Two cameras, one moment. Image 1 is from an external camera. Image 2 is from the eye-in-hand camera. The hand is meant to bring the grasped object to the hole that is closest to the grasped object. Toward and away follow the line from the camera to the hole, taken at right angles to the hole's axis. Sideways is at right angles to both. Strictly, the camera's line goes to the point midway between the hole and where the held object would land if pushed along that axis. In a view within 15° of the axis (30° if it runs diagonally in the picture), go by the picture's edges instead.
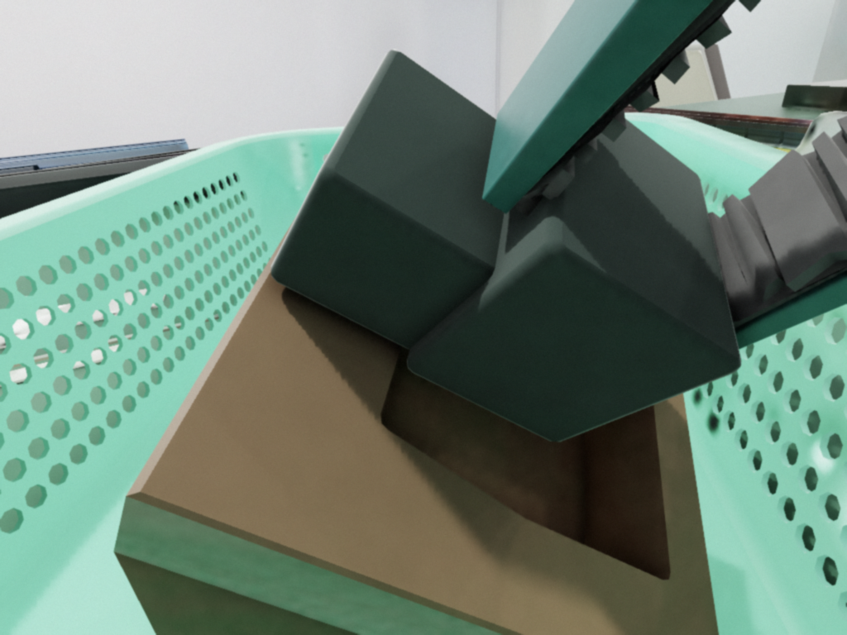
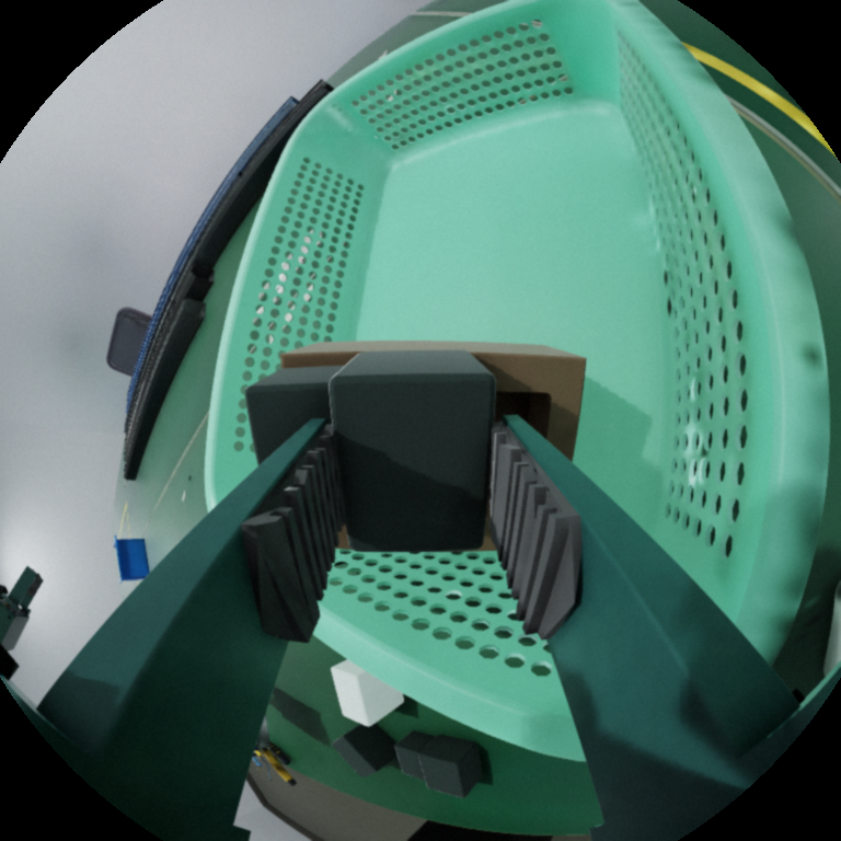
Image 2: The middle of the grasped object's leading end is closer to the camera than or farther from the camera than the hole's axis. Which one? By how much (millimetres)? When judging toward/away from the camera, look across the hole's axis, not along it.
12.5 mm closer
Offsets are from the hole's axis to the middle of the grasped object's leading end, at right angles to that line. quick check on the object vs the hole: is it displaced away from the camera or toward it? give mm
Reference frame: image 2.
toward the camera, 12.5 mm
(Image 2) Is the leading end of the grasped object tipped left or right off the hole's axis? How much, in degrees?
1 deg left
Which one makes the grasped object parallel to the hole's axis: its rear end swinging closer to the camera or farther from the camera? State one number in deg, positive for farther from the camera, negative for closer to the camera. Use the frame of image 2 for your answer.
-2
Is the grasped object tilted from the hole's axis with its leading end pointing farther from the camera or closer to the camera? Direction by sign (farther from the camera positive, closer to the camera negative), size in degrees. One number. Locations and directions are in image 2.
-2
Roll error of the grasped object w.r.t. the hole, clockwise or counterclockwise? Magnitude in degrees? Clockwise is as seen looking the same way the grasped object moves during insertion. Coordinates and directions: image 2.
1 deg counterclockwise
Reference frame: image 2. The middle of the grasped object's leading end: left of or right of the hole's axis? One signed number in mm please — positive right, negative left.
-28.3
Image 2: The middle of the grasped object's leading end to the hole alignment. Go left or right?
right
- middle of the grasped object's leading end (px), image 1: (444, 285)
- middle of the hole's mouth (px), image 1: (543, 402)
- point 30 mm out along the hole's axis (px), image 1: (668, 333)
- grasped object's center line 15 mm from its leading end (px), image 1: (487, 243)
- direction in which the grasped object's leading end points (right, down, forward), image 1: [-0.50, 0.46, 0.74]
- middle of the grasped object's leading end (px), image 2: (373, 420)
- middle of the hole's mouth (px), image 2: (455, 459)
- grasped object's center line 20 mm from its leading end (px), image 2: (364, 445)
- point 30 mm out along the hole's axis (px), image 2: (465, 505)
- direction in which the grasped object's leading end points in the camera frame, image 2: [-0.01, -0.33, 0.94]
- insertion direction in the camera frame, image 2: [0.01, -0.31, 0.95]
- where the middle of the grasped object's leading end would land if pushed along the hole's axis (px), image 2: (373, 419)
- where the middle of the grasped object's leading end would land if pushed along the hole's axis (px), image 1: (440, 288)
